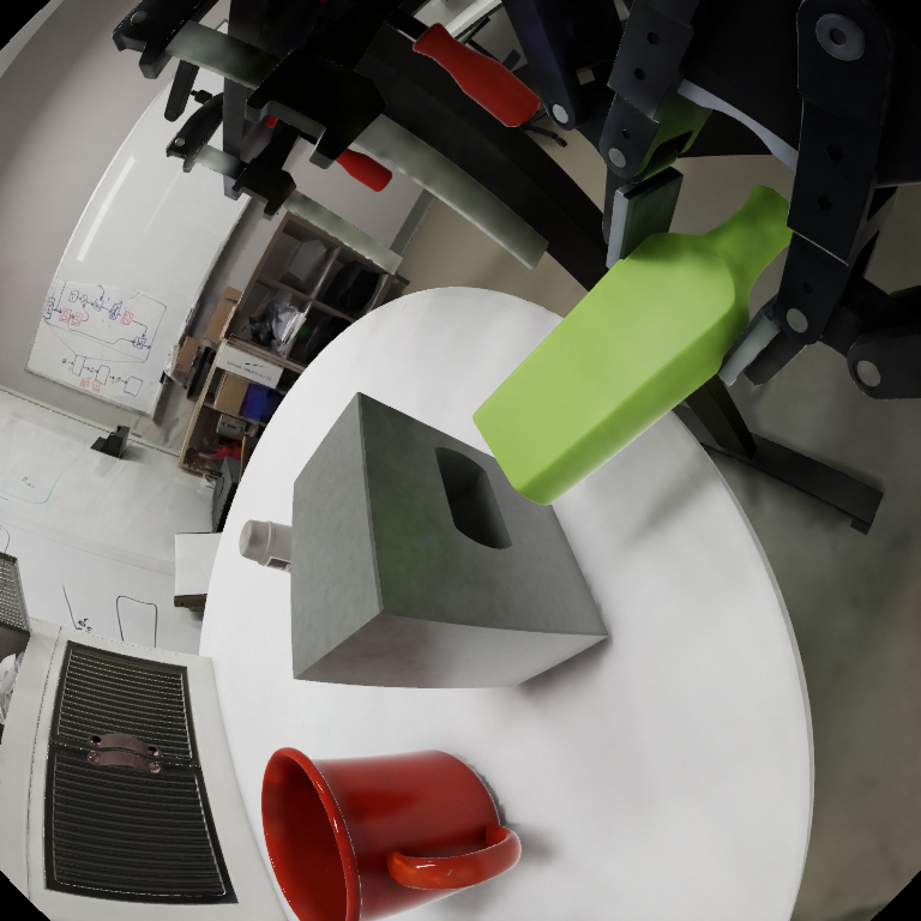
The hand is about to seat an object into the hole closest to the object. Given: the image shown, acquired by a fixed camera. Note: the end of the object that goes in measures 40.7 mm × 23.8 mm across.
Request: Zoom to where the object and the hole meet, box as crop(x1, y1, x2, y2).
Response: crop(310, 10, 870, 570)
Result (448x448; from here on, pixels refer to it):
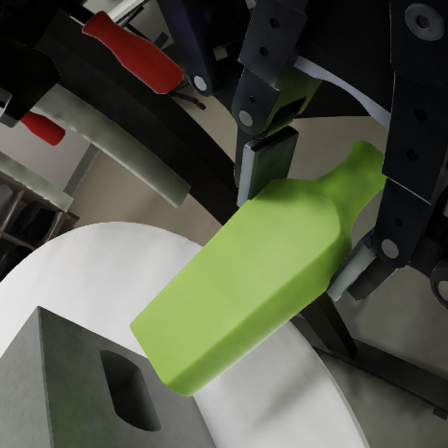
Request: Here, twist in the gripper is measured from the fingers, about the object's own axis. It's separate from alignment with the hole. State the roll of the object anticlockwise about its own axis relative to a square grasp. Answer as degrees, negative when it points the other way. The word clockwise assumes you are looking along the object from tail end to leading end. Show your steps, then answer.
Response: Across its leading end, its midline runs from (140, 326) to (184, 397)
Square in the fingers, that would run from (133, 324) to (190, 397)
So it's rolled about 17° clockwise
Answer: -17
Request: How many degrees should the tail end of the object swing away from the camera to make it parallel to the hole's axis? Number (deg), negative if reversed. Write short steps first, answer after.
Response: If it were straight, the object would be seen about 69° from end-on
It's seen about 72° from end-on
Its tail end leans 72 - 69 = 3° further from the camera, so its leading end points nearer to the camera
Answer: -3
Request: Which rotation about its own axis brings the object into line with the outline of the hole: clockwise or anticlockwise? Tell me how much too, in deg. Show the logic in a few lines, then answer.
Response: Across its leading end, its midline runs from (140, 326) to (184, 397)
Matched to the hole, that would run from (147, 330) to (177, 395)
So it's rolled about 14° anticlockwise
Answer: 14° clockwise
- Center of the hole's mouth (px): (129, 388)
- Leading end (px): (161, 359)
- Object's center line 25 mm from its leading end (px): (207, 318)
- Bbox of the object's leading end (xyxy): [129, 324, 191, 398]
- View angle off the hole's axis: 62°
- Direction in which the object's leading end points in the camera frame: [-0.67, 0.63, 0.39]
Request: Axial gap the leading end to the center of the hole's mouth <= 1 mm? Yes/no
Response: No
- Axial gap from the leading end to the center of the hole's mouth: 19.5 mm
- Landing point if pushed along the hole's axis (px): (129, 389)
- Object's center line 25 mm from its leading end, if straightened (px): (206, 317)
